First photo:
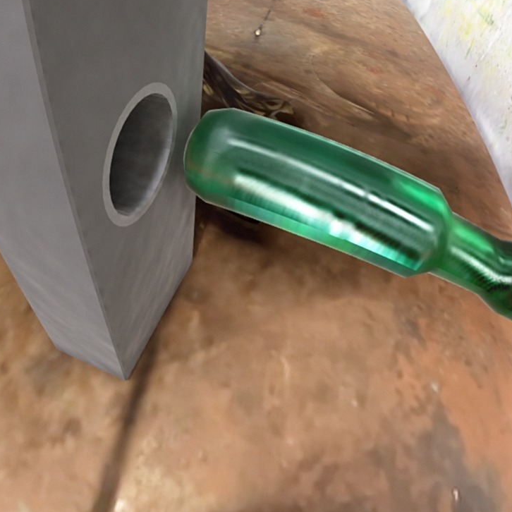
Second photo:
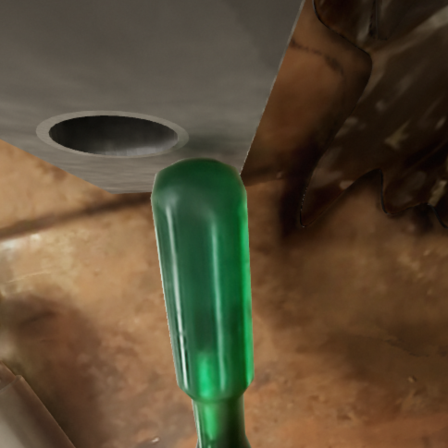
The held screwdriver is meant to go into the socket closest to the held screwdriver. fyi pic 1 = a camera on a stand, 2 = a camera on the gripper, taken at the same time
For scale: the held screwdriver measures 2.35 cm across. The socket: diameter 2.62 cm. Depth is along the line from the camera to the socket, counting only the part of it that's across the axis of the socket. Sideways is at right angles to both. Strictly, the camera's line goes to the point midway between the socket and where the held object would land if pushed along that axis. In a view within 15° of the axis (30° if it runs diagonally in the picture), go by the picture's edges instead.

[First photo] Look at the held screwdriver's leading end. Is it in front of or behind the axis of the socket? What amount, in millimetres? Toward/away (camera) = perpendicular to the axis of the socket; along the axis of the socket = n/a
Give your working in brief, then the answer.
The first photo: leading end at (190, 146), socket at (144, 155)
The second photo: leading end at (195, 160), socket at (117, 139)
Let g be the gap along the axis, d the offset away from the first photo's camera, and s the offset downward in the first photo
s ≈ -4.6 mm
In the first photo it looks 9.7 mm out along the axis: 0.91 g + 0.41 d + 0.01 s = 9.7
In the second photo it looks 17.4 mm across the axis (right is positive): 0.91 d - 0.43 s = 17.4
Solving: g = 3.1 mm, d = 16.9 mm
Final answer: 16.9 mm behind
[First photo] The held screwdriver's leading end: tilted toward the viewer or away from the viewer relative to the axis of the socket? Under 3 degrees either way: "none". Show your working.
If it were straight, the held screwdriver would be seen about 72° from end-on
It's seen about 73° from end-on
Its back end leans 73 - 72 = 1° away from the viewer, so its leading end points toward the viewer
Final answer: none
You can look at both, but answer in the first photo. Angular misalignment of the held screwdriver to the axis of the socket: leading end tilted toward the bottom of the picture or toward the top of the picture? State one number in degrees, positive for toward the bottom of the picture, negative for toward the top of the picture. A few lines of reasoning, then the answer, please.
Leading end at (190, 146)
50 mm back along its center line: (393, 219)
If it were straight, that would be at (394, 219)
The difference has a component of 0.0 px toward the bottom of the picture
At about 4.27 px/mm, that's 0.0 / 4.27 = 0.0 mm
Its back end leans asin(0.0 / 50) = 0° that way
Final answer: 0
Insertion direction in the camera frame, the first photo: [-0.92, -0.37, 0.15]
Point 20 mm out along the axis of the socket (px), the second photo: (130, 237)
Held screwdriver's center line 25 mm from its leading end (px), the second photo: (205, 266)
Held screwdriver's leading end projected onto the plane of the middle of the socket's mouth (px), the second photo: (194, 145)
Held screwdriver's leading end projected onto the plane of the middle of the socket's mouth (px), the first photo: (178, 142)
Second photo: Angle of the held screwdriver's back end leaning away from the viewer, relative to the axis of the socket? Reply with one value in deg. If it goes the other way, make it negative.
1
